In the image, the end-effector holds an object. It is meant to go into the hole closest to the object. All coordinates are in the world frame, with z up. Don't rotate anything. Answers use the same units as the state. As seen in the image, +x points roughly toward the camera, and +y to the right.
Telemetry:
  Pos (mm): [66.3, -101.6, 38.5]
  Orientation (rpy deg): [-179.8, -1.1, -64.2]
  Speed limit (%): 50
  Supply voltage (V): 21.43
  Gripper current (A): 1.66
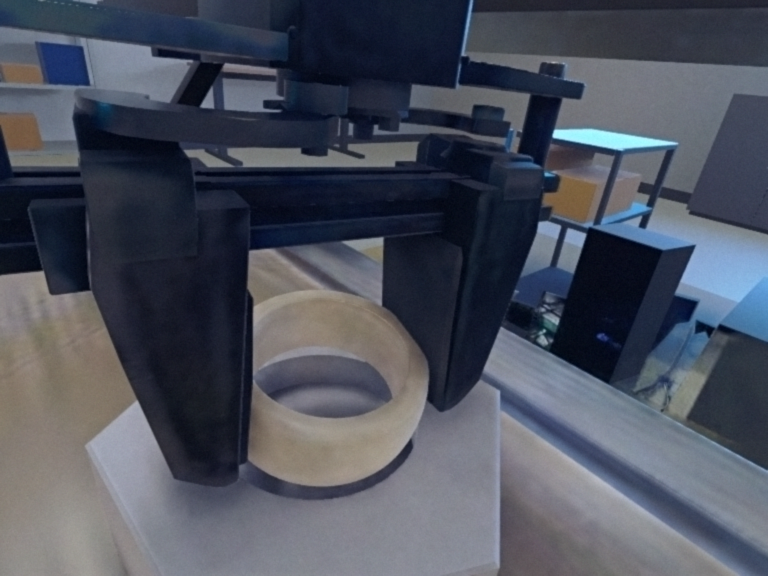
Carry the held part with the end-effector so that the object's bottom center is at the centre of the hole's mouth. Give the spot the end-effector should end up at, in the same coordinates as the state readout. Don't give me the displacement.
[66.3, -101.7, 34.6]
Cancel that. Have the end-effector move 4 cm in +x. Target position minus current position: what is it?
[40.0, 0.0, 0.0]
